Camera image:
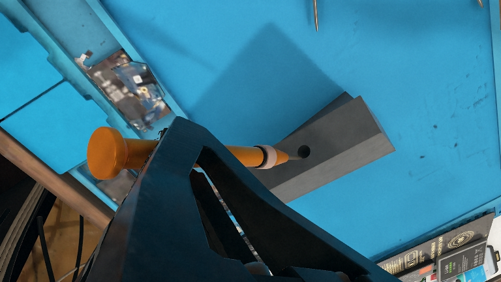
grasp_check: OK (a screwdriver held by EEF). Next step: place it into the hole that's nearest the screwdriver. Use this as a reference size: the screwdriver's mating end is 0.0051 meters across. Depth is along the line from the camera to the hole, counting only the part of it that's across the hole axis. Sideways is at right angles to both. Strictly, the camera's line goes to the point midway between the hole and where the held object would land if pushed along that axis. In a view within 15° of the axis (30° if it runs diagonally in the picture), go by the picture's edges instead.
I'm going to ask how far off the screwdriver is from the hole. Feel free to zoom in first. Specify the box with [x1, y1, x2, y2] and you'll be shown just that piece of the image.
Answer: [230, 100, 330, 200]
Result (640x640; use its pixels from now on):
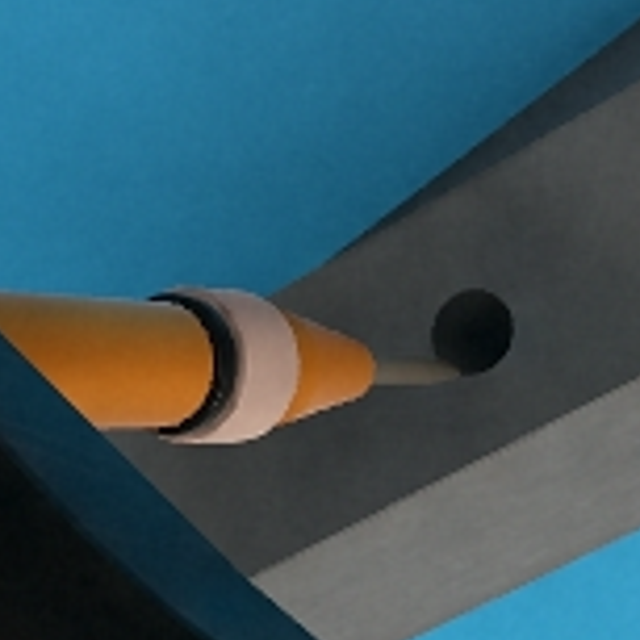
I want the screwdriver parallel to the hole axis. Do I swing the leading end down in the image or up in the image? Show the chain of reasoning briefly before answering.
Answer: Leading end at (456, 371)
50 mm back along its center line: (100, 362)
If it were straight, that would be at (133, 225)
The difference has a component of 138.1 px down in the image
At about 15.96 px/mm, that's 138.1 / 15.96 = 8.7 mm
Its tail end leans asin(8.7 / 50) = 10° that way, so its leading end points up in the image
Answer: Down
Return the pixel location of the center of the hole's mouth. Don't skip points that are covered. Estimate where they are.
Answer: (472, 332)
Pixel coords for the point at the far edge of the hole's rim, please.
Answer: (436, 315)
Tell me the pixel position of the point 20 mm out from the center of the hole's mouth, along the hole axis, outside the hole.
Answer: (366, 279)
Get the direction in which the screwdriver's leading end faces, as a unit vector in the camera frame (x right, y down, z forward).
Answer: [0.58, 0.05, 0.82]
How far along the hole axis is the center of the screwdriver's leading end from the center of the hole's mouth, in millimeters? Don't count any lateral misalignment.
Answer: 1.8 mm
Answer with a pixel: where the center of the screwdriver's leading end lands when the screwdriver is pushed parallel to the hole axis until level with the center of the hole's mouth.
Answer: (465, 375)
